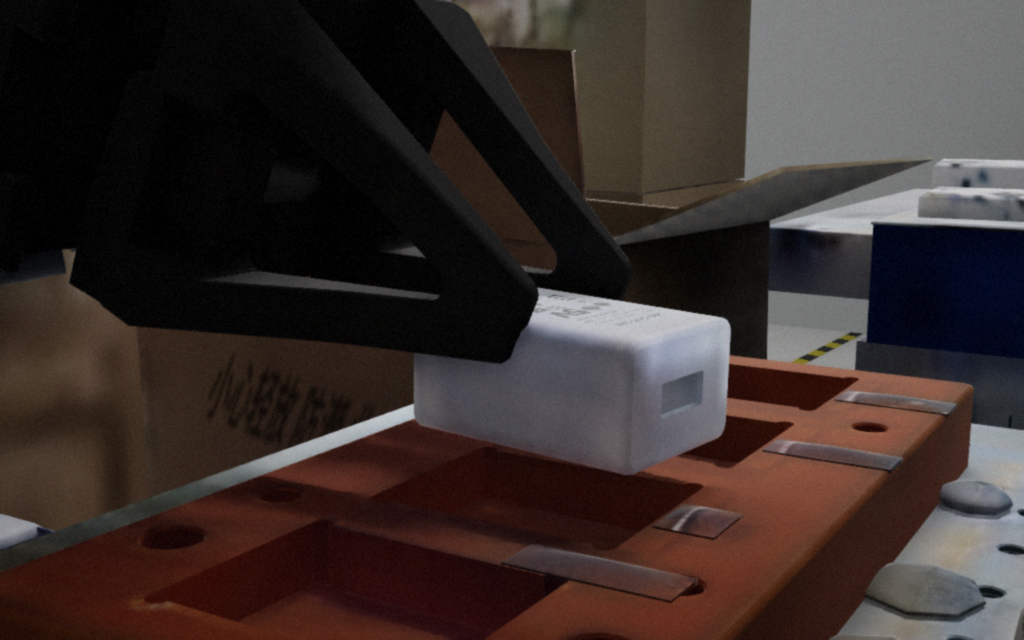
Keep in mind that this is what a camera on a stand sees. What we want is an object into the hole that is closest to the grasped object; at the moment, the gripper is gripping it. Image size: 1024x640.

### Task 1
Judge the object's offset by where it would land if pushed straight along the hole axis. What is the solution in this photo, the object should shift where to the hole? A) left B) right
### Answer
A
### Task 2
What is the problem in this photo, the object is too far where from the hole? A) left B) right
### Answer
B
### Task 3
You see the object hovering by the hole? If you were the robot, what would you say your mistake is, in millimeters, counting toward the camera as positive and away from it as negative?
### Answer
-8.9 mm
